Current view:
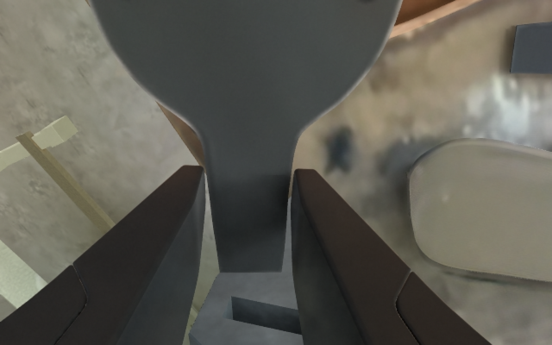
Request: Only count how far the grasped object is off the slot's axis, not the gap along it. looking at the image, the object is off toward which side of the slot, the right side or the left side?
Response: the left side

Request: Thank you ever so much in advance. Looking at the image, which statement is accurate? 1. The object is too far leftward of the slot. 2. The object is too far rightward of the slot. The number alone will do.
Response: 1

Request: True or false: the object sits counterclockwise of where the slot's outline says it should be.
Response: True.

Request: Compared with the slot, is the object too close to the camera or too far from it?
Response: Too close
